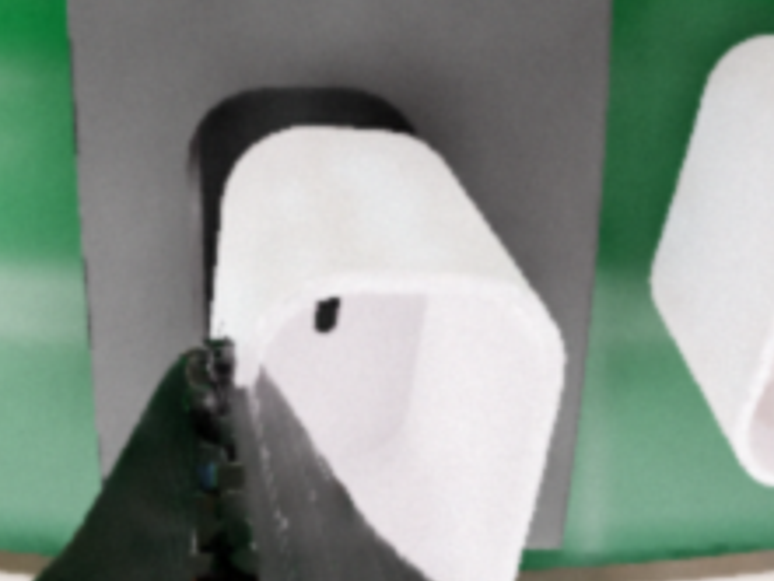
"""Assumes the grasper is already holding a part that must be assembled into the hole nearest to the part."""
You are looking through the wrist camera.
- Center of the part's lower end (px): [326, 306]
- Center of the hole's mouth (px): [304, 269]
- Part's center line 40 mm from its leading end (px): [378, 501]
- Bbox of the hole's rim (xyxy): [186, 87, 422, 428]
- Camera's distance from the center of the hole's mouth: 13.5 cm
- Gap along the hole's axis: 3.6 mm
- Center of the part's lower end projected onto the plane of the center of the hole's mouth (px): [327, 293]
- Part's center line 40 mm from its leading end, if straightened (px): [314, 510]

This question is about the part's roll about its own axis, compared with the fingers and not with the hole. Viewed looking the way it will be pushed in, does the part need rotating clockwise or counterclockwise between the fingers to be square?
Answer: counterclockwise

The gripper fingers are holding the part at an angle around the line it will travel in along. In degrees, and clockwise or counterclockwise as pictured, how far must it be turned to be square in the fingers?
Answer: 6.5 degrees, counterclockwise

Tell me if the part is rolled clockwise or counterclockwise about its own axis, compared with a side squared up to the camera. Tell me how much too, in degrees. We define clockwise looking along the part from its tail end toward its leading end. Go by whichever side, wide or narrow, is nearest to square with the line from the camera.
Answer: Clockwise, 20.0 degrees

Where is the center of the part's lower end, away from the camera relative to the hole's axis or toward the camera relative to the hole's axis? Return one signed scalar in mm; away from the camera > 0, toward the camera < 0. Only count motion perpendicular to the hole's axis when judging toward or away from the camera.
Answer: 3.0

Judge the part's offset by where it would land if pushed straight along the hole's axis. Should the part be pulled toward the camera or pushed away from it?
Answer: pulled

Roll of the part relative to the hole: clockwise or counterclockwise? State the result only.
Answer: Clockwise

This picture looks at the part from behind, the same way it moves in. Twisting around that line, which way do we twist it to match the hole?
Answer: Counterclockwise.

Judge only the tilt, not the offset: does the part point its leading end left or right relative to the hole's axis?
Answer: Left

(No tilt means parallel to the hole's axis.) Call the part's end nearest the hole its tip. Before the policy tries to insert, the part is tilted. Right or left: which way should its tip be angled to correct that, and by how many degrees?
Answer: Right, 7.6 degrees

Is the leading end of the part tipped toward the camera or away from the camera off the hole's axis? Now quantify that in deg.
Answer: Away, 1.7 degrees
